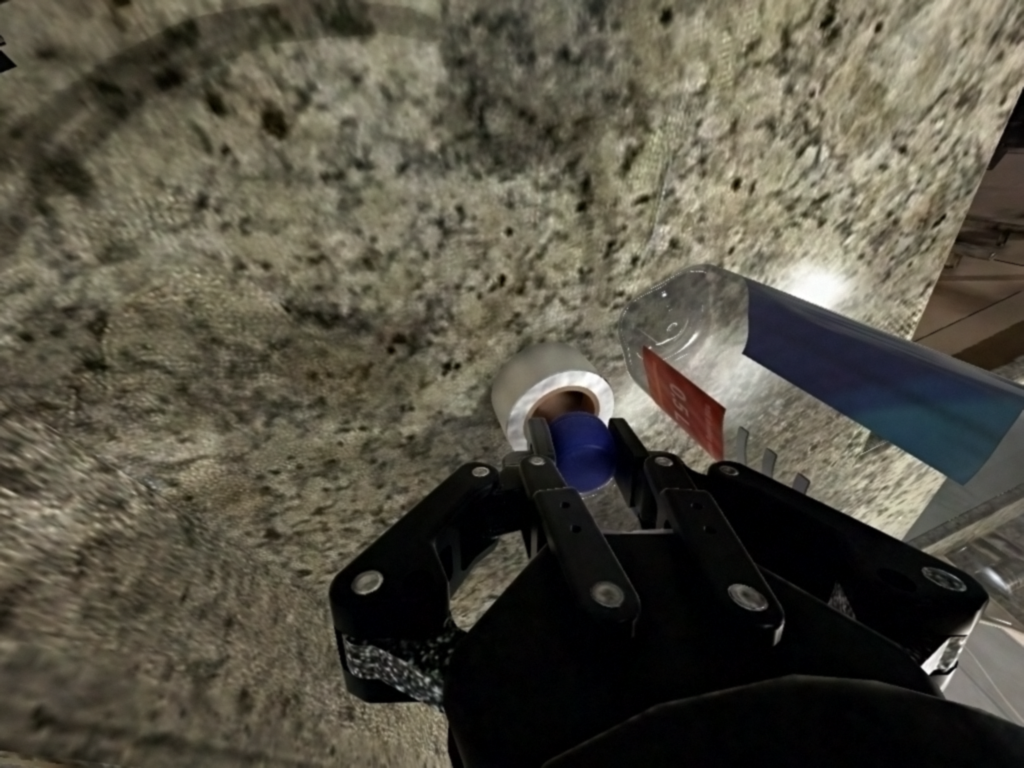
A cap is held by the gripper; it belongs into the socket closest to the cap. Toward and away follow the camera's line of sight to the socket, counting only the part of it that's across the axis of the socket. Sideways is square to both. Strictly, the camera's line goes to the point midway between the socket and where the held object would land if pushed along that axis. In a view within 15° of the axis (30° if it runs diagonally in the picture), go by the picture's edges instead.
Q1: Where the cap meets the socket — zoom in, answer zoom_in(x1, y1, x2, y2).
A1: zoom_in(480, 350, 610, 480)
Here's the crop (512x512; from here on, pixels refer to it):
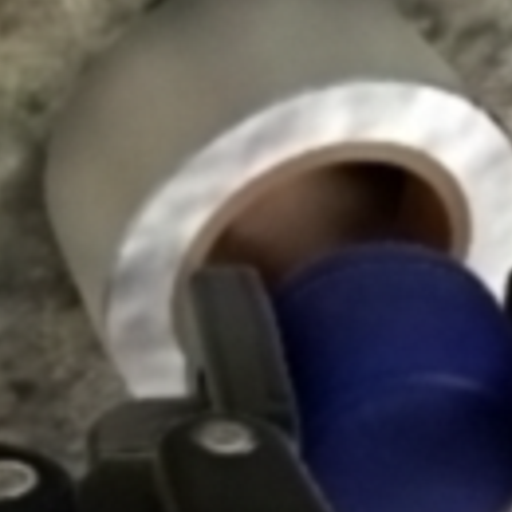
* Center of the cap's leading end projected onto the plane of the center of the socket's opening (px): (320, 265)
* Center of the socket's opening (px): (324, 276)
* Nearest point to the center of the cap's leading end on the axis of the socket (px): (375, 354)
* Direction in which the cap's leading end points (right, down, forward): [-0.04, -0.50, 0.87]
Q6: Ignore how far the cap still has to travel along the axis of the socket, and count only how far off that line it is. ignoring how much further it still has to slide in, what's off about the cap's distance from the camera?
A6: it's too close
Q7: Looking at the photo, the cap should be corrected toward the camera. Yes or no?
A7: No
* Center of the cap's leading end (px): (371, 343)
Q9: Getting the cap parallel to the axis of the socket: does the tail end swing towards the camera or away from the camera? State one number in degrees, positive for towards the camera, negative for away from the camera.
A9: -11
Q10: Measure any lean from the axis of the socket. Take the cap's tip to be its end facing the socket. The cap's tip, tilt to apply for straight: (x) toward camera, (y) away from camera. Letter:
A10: x
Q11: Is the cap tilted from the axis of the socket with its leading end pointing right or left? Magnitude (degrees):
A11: Right, 11 degrees
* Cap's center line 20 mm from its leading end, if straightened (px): (452, 467)
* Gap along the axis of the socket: 15 mm
